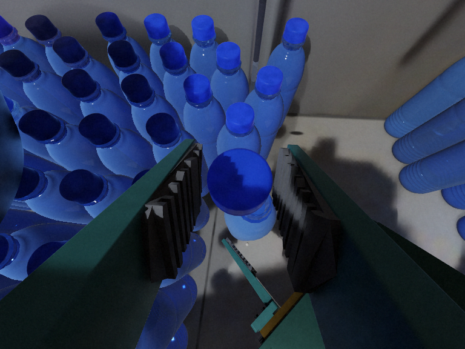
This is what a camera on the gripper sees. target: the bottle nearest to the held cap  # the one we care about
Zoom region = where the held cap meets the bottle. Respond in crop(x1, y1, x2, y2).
crop(200, 140, 310, 250)
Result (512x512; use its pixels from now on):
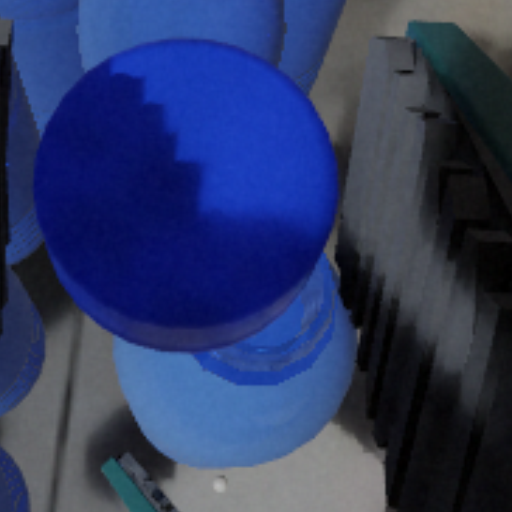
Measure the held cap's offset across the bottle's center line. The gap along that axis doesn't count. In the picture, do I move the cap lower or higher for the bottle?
Move it higher in the picture.
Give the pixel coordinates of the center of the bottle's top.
(263, 283)
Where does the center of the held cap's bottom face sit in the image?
(182, 213)
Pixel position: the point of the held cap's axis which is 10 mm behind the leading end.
(185, 181)
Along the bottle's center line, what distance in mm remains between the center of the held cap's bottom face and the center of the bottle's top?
Can't tell exactly when looking along the axis: roughly 57 to 73 mm. A look from the side would settle it.
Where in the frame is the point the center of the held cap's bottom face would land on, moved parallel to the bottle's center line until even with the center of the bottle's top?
(173, 312)
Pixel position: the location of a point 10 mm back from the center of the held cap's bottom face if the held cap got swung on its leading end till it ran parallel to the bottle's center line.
(185, 183)
